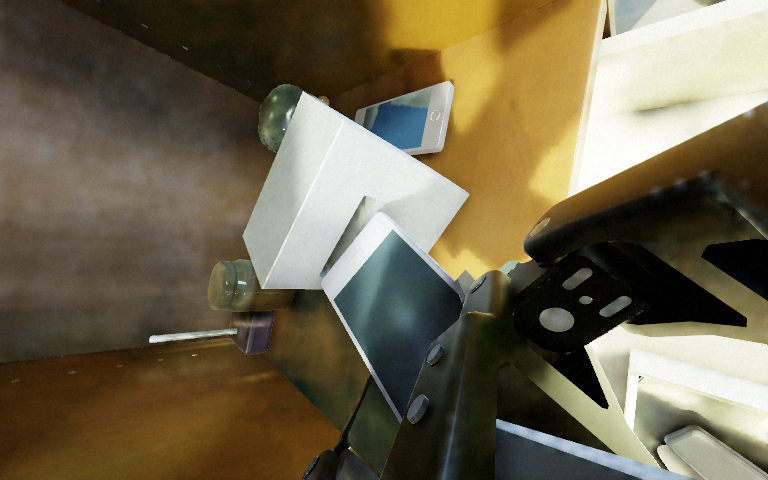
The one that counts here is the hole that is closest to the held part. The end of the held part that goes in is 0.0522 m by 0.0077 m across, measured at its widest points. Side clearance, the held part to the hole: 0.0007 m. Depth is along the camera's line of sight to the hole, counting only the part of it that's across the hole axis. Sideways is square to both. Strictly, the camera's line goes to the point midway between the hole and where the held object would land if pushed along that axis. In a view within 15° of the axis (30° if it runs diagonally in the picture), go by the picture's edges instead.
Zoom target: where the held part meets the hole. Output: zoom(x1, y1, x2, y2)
zoom(200, 140, 480, 420)
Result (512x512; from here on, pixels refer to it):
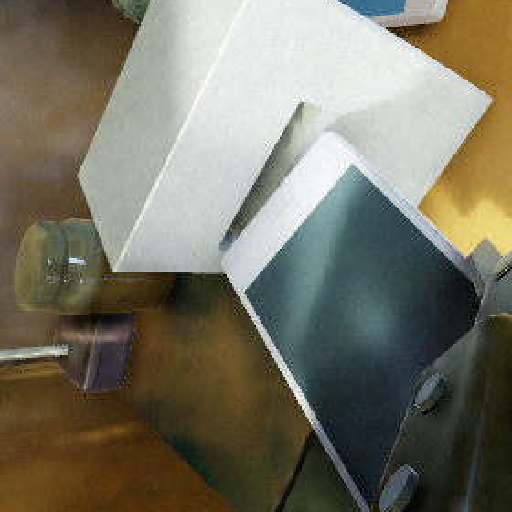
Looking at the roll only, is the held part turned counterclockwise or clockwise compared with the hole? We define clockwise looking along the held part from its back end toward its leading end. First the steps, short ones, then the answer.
Across its leading end, its midline runs from [227, 258] to [333, 132]
Matched to the hole, that would run from [241, 260] to [320, 125]
So it's rolled about 13° clockwise
Final answer: Clockwise
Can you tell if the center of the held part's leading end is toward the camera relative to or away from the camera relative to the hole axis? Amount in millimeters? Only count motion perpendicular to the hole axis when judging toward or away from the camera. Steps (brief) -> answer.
Leading end at [278, 197], hole at [268, 181]
Gap along the axis ≈ 3.5 mm
Pushed straight in, it lands at [273, 190]
Its miss has a component of 10.2 px away from the camera
Scale that way ≈ 2.27 px/mm
Offset = 10.2 / 2.27 = 4.5 mm
Final answer: Away, 4.5 mm
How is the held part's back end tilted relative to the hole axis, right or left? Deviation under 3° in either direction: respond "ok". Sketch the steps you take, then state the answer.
Leading end at [278, 197]
50 mm back along its center line: [377, 323]
If it were straight, that would be at [376, 324]
The difference has a component of 1.5 px right
At about 4.28 px/mm, that's 1.5 / 4.28 = 0.4 mm
Its back end leans asin(0.4 / 50) = 0° that way
Final answer: ok
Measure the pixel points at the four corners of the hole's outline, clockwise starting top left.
[300, 100], [323, 108], [240, 250], [216, 249]
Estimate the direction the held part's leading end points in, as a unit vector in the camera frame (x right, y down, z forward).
[-0.53, -0.57, 0.62]
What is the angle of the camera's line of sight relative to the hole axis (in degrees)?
47°
